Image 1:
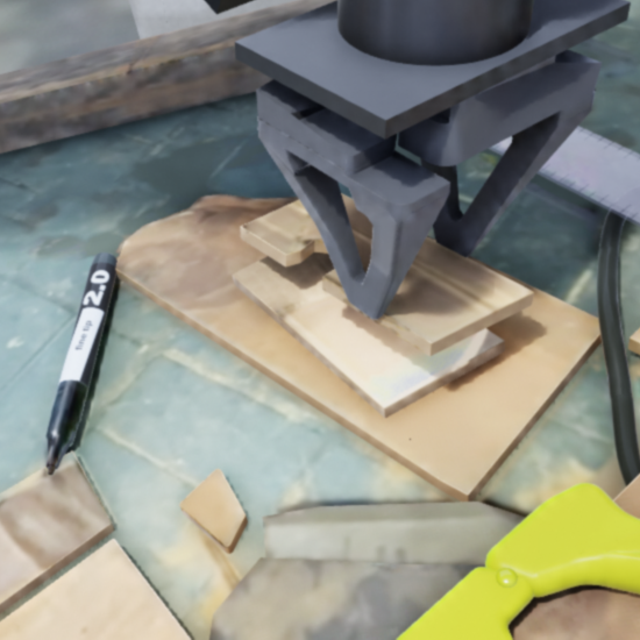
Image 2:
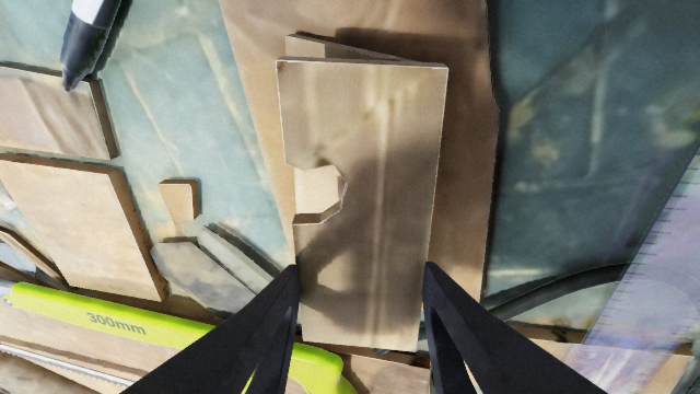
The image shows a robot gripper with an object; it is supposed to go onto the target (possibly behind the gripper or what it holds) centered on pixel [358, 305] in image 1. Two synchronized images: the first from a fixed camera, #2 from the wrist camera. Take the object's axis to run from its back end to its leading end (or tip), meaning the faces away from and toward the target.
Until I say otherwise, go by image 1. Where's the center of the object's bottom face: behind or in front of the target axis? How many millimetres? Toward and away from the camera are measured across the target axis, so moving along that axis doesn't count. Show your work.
Image 1: leading end at x=374, y=269, target at x=358, y=305
Image 2: leading end at x=360, y=225, target at x=356, y=182
Let g be the gap along the axis, d the offset away from image 1's camera, and s the offset to the right in image 1
s ≈ 8.3 mm
In image 1 it looks 12.7 mm out along the axis: 0.67 g + 0.74 d - 0.01 s = 12.7
In image 2 it looks 13.3 mm out along the axis: 0.5 g - 0.82 d + 0.26 s = 13.3
Solving: g = 20.4 mm, d = -1.2 mm
Final answer: In front, 1.2 mm
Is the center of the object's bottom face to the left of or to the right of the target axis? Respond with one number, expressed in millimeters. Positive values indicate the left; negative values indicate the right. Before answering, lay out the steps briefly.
Leading end at x=374, y=269, target at x=358, y=305
Gap along the axis ≈ 20.3 mm
Pushed straight on, it lands at x=379, y=304
Its miss has a component of 21.1 px to the right
Scale that way ≈ 2.55 px/mm
Offset = 21.1 / 2.55 = 8.3 mm
Final answer: -8.3
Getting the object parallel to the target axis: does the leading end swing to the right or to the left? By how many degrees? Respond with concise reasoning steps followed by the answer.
Leading end at x=374, y=269
10 mm back along its center line: x=374, y=248
If it were straight, that would be at x=372, y=251
The difference has a component of 2.3 px to the right
At about 2.7 px/mm, that's 2.3 / 2.7 = 0.9 mm
Its back end leans asin(0.9 / 10) = 5° that way, so its leading end points to the left
Final answer: Right, 5°
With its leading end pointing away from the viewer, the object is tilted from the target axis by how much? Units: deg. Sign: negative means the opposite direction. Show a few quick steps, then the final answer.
If it were straight, the object would be seen about 44° from end-on
It's seen about 55° from end-on
Its back end leans 55 - 44 = 11° away from the viewer, so its leading end points toward the viewer
Final answer: -11
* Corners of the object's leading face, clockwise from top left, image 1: x=240, y=239, x=324, y=196, x=531, y=304, x=439, y=363
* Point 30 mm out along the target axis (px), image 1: x=350, y=252
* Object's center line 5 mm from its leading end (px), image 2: x=360, y=233
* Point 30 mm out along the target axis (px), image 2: x=337, y=225
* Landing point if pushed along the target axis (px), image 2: x=370, y=196
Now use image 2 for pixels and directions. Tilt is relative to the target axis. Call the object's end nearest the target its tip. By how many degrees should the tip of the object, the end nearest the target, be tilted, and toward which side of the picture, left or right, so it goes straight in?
8° to the right
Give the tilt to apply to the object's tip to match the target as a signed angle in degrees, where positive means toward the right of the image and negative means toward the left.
+8°
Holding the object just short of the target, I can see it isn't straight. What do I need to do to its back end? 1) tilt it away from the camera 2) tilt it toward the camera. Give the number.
1
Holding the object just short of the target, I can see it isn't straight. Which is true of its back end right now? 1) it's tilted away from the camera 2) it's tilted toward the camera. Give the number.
2
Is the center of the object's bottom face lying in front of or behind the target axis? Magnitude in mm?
Behind, 3.9 mm
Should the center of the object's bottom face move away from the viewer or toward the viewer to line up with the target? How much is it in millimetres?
Toward, 3.9 mm
